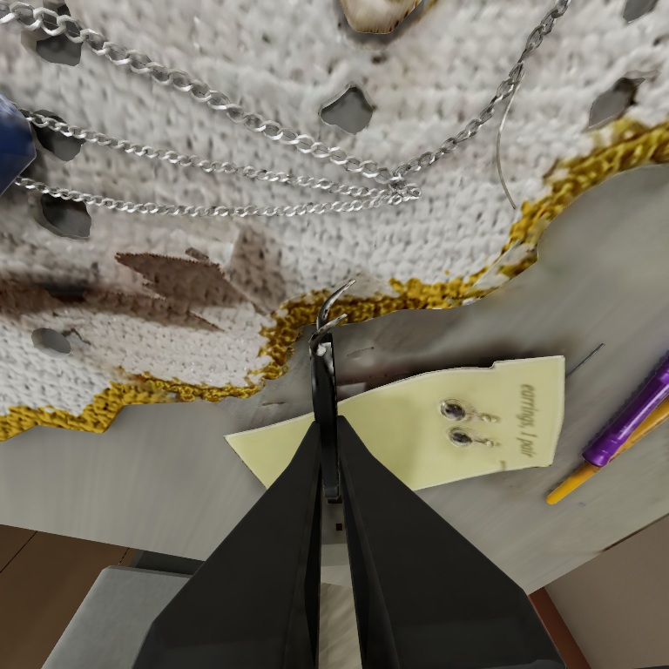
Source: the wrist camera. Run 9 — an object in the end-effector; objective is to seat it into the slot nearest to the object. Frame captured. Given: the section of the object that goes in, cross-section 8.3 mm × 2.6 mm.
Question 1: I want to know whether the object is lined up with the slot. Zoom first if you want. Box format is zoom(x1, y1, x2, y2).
zoom(270, 450, 370, 550)
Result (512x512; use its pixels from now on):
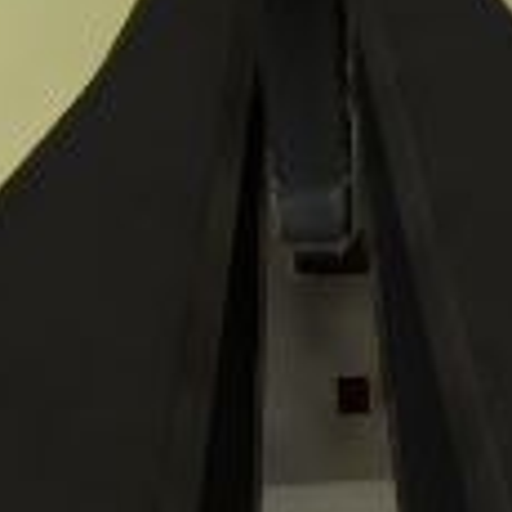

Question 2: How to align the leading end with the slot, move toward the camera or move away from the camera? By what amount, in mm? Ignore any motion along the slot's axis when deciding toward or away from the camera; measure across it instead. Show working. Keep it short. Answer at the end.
Leading end at [317, 249], slot at [342, 252]
Gap along the axis ≈ 1.8 mm
Pushed straight in, it lands at [316, 259]
Its miss has a component of 9.3 px toward the camera
Scale that way ≈ 9.5 px/mm
Offset = 9.3 / 9.5 = 1.0 mm
Answer: 1.0 mm away

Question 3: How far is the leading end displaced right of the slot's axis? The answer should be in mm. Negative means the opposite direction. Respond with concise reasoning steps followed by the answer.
Leading end at [317, 249], slot at [342, 252]
Gap along the axis ≈ 1.8 mm
Pushed straight in, it lands at [316, 259]
Its miss has a component of 24.7 px left
Scale that way ≈ 9.18 px/mm
Offset = 24.7 / 9.18 = 2.7 mm
Answer: -2.7

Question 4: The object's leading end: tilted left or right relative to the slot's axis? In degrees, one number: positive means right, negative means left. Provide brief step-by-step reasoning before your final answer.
Leading end at [317, 249]
30 mm back along its center line: [308, 98]
If it were straight, that would be at [329, 61]
The difference has a component of 17.5 px left
At about 10.35 px/mm, that's 17.5 / 10.35 = 1.7 mm
Its back end leans asin(1.7 / 30) = 3° that way, so its leading end points right
Answer: 3

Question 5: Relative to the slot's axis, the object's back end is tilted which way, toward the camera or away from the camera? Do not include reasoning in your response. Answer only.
Toward

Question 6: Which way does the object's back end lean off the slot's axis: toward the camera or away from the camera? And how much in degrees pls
7 deg toward
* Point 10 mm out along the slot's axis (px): [346, 194]
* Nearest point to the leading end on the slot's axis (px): [342, 242]
